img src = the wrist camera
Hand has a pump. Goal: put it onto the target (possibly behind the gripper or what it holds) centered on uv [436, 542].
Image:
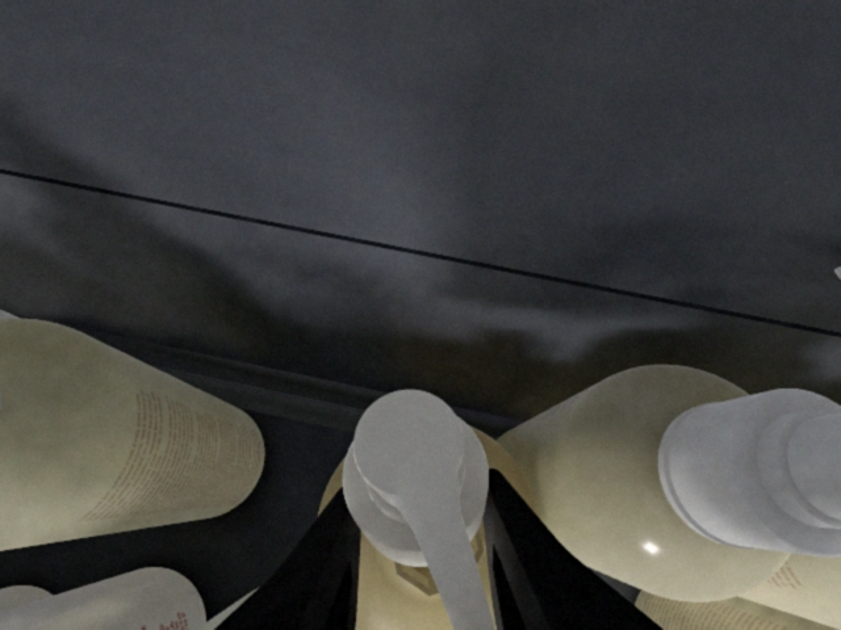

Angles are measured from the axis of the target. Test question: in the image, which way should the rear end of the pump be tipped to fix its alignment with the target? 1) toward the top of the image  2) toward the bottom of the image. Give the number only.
2
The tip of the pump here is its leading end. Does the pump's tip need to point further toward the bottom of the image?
No
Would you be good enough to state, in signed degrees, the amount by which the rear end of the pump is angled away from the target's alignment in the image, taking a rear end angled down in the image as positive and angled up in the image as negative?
-13°
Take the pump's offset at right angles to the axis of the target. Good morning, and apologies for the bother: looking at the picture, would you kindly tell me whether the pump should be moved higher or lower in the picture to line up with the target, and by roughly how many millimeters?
Lower, by 11.3 mm
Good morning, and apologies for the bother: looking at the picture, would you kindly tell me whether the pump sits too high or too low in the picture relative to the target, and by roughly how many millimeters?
Too high, by 11.3 mm
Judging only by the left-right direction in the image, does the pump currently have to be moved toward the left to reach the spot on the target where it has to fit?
No
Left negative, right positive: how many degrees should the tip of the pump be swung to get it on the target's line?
-5°
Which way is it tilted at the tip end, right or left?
right
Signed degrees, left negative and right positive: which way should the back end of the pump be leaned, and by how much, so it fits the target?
+5°
